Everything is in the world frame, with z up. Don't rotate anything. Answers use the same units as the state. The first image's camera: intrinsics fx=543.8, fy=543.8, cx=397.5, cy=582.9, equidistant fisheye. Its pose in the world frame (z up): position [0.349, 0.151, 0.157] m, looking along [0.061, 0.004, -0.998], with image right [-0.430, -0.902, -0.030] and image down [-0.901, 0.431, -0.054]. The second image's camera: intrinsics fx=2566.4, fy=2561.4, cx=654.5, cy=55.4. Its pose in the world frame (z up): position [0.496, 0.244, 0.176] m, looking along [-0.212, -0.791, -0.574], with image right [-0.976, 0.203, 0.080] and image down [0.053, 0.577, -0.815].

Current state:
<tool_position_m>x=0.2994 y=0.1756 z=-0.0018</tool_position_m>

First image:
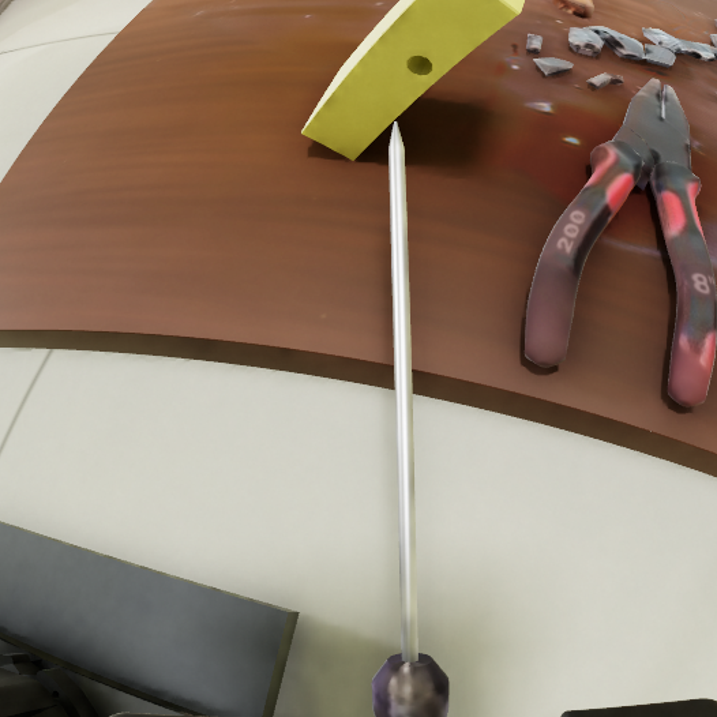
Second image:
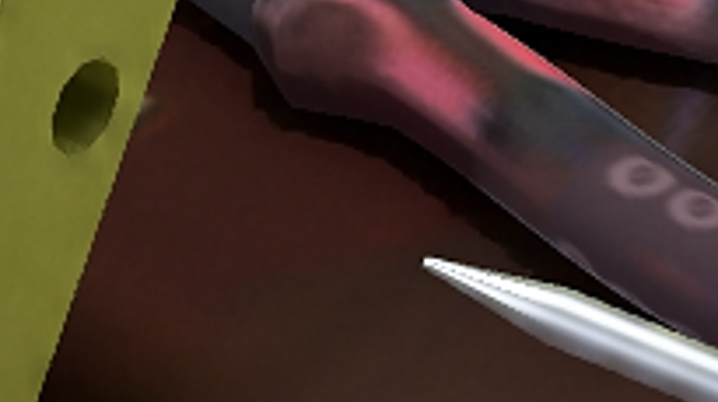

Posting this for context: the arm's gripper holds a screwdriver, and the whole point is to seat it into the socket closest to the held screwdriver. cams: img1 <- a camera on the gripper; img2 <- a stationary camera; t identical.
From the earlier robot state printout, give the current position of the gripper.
x=0.2994 y=0.1756 z=-0.0018
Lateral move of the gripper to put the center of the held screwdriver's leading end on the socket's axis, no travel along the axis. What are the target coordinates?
x=0.2997 y=0.1760 z=-0.0001
